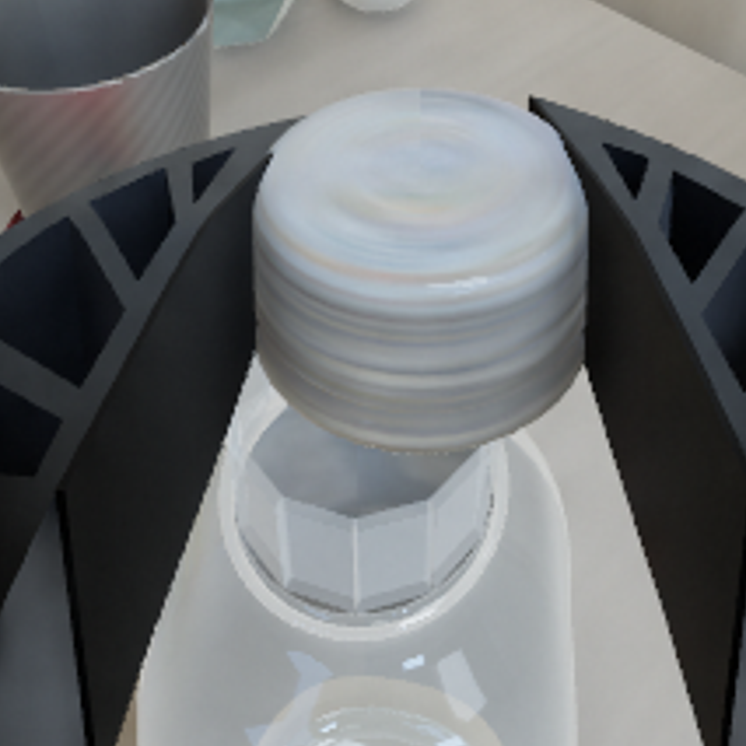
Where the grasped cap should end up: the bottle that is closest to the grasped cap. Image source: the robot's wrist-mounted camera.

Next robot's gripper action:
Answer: Tilt the grasped cap's back end 9° towards the camera, pivoting on its lower end. Move the grasped cap 7.2 mm left and 2.7 mm towards the camera. Then push it straight on.
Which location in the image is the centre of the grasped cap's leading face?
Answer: (421, 309)
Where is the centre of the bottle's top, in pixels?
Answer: (363, 381)
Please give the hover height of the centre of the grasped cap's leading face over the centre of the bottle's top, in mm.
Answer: 9.8
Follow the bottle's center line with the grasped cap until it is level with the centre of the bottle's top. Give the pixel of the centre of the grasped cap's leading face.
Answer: (420, 360)
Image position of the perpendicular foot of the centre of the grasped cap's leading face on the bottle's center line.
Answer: (362, 329)
